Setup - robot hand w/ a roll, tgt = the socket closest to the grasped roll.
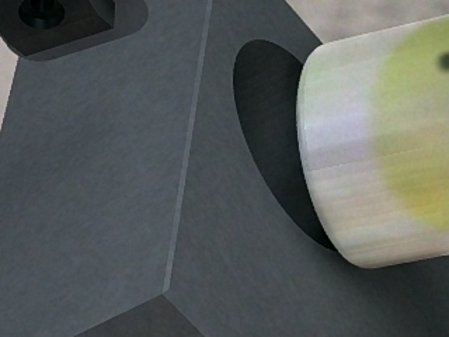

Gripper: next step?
Swing the roll's tail end 14° toward the top of the picture and 2° toward the viewer, pivoting on its leading end. Move the roll 5 mm toward the top of the picture and 1 mm toward the viewer. Then push it straight in.
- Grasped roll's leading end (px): (339, 158)
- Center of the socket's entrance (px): (303, 144)
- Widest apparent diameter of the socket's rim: 233 px
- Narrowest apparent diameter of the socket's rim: 97 px
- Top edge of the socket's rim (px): (250, 40)
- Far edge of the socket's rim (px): (345, 124)
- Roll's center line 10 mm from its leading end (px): (396, 146)
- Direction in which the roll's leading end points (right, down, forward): [-0.85, 0.17, 0.49]
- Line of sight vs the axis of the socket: 66°
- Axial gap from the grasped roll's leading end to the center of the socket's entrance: 4 mm
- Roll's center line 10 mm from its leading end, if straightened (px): (390, 132)
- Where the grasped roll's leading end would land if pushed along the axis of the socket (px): (318, 168)
